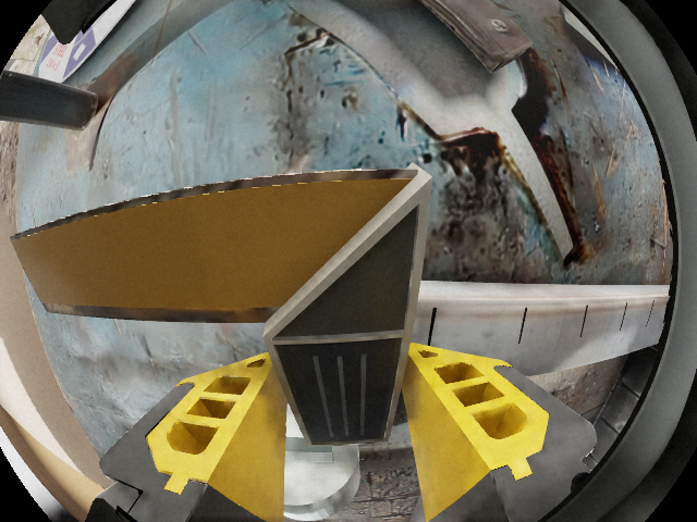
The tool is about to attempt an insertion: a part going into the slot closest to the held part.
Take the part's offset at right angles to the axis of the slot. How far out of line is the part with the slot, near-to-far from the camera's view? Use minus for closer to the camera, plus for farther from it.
-10 mm
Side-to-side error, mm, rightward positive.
30 mm
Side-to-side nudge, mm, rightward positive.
-30 mm
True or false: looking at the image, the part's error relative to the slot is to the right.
True
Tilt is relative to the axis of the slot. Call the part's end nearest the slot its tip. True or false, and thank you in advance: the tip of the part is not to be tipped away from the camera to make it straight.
True
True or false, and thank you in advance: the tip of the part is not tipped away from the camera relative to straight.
False
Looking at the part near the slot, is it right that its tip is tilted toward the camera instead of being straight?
No
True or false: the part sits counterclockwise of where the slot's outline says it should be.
True.
